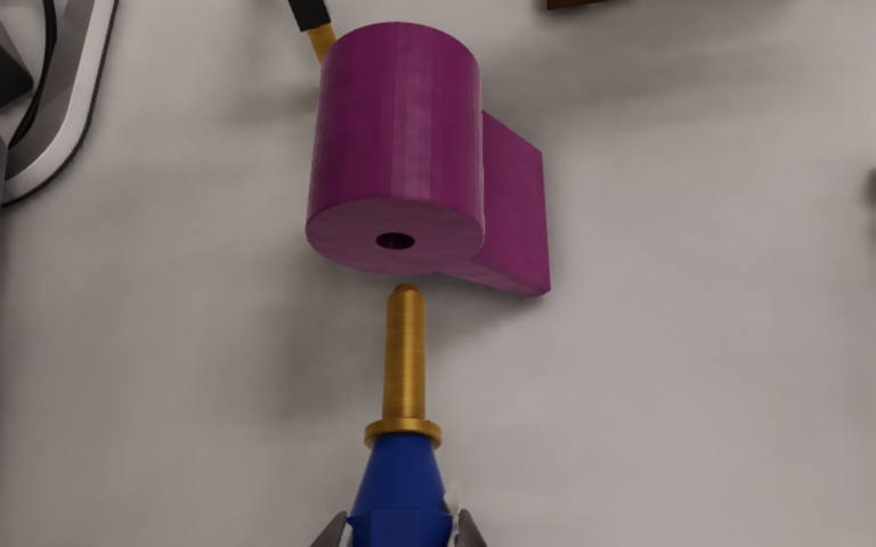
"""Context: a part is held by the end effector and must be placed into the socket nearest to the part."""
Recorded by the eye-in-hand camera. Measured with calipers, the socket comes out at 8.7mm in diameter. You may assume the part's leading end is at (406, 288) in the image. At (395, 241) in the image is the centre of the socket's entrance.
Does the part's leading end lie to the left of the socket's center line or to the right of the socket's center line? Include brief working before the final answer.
Leading end at (406, 288), socket at (395, 241)
Gap along the axis ≈ 12.5 mm
Pushed straight in, it lands at (408, 234)
Its miss has a component of 12.6 px to the right
Scale that way ≈ 4.59 px/mm
Offset = 12.6 / 4.59 = 2.7 mm
Answer: right
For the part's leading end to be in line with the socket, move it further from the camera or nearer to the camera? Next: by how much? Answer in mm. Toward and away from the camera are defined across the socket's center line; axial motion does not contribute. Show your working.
Leading end at (406, 288), socket at (395, 241)
Gap along the axis ≈ 12.5 mm
Pushed straight in, it lands at (408, 234)
Its miss has a component of 7.8 px nearer to the camera
Scale that way ≈ 2.0 px/mm
Offset = 7.8 / 2.0 = 3.9 mm
Answer: further, 3.9 mm
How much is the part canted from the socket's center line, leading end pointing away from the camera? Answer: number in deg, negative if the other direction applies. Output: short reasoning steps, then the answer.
If it were straight, the part would be seen about 69° from end-on
It's seen about 58° from end-on
Its back end leans 69 - 58 = 11° nearer to the camera, so its leading end points further from the camera
Answer: +11
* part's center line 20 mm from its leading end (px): (404, 377)
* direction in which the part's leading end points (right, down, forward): [-0.01, -0.83, 0.55]
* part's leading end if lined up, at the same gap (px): (393, 294)
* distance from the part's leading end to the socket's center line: 4.8 mm
